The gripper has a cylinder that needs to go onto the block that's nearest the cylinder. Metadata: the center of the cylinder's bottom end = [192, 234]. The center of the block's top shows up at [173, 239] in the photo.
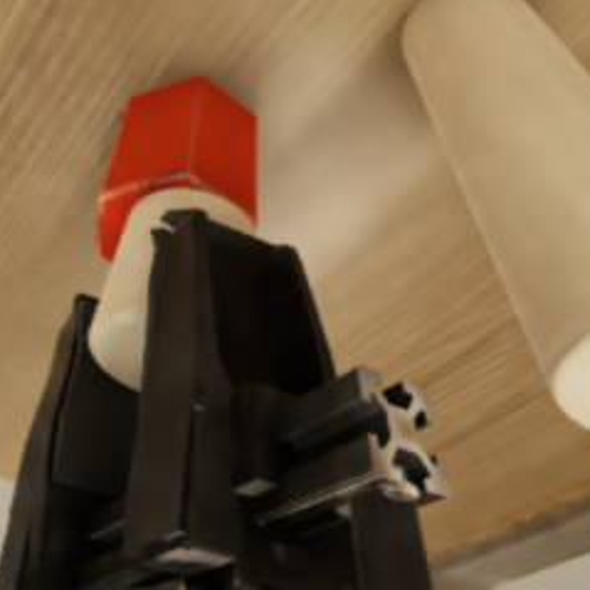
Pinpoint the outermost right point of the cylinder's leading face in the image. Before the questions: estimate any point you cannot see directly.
[258, 248]
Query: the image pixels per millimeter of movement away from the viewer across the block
2.9
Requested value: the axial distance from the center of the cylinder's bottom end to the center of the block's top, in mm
5.8 mm
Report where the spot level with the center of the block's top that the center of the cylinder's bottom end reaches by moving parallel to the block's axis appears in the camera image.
[194, 214]
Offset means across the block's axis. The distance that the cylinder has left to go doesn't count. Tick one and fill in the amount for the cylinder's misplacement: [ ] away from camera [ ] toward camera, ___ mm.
Toward camera, 9.1 mm
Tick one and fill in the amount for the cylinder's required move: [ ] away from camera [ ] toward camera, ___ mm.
Away from camera, 9.1 mm
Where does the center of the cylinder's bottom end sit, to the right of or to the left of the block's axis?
right
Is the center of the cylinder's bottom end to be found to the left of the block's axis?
no
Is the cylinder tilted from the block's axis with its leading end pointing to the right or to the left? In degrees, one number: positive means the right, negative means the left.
4.9
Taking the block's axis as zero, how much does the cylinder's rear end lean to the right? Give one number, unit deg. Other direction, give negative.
-4.9
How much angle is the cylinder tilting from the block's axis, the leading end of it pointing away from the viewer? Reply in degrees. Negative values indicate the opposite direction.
-2.0
